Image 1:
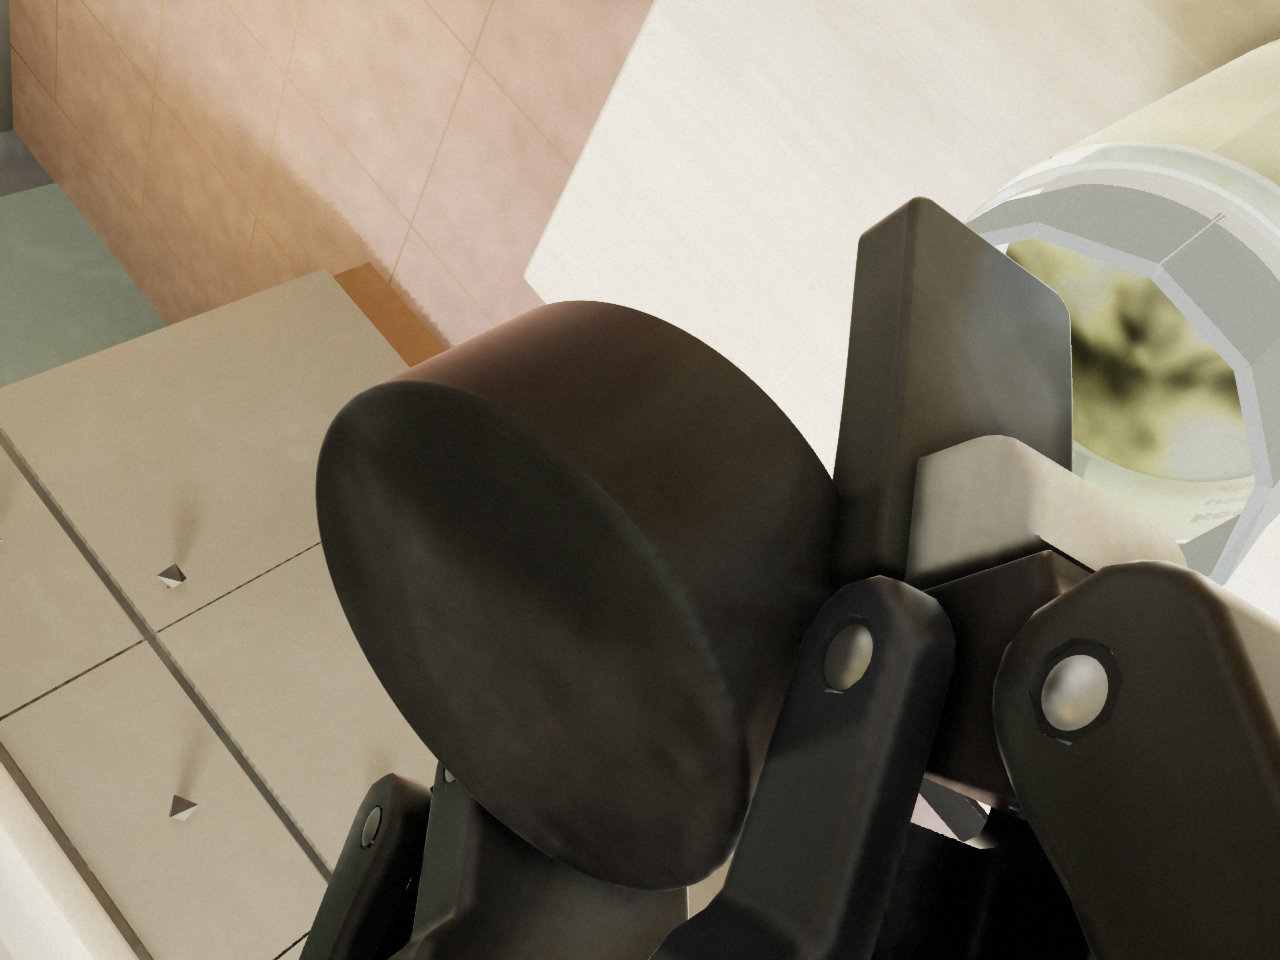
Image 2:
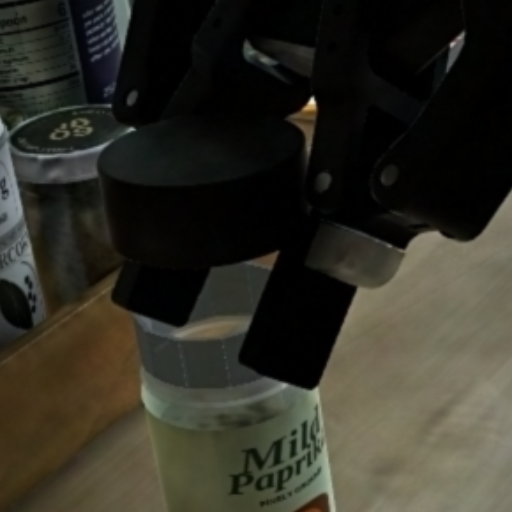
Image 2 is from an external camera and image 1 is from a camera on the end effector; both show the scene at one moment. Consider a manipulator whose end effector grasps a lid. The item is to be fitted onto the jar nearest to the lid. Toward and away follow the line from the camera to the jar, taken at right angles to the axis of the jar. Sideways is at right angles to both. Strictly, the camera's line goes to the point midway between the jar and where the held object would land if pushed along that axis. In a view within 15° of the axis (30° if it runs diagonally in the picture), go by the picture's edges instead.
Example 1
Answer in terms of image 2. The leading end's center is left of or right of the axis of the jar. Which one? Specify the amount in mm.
Right, 2.4 mm
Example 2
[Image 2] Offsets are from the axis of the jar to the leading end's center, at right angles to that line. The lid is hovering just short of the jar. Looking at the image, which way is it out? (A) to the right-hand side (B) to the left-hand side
A
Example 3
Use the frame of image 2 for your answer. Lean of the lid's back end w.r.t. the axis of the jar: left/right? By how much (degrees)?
Right, 1°
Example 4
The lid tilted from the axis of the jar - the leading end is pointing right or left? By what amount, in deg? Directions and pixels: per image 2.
Left, 1°
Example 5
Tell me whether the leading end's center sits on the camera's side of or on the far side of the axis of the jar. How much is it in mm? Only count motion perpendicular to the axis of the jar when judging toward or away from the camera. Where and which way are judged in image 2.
Camera's side, 22.7 mm
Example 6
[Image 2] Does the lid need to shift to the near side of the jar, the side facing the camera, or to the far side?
far
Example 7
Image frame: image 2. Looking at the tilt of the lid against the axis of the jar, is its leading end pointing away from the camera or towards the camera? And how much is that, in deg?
Towards, 2°
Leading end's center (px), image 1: (650,543)
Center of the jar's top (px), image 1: (1031,440)
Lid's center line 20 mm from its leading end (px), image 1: (499,657)
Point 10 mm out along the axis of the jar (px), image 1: (983,483)
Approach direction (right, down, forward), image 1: [0.66, -0.41, 0.63]
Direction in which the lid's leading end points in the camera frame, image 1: [0.63, -0.44, 0.64]
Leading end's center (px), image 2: (212,225)
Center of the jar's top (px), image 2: (214,299)
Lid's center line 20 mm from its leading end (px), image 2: (201,146)
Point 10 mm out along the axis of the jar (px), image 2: (208,265)
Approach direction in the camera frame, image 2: [0.14, 0.88, 0.46]
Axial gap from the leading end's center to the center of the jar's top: 31.4 mm
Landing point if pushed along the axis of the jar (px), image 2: (230,340)
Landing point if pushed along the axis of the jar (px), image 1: (834,417)
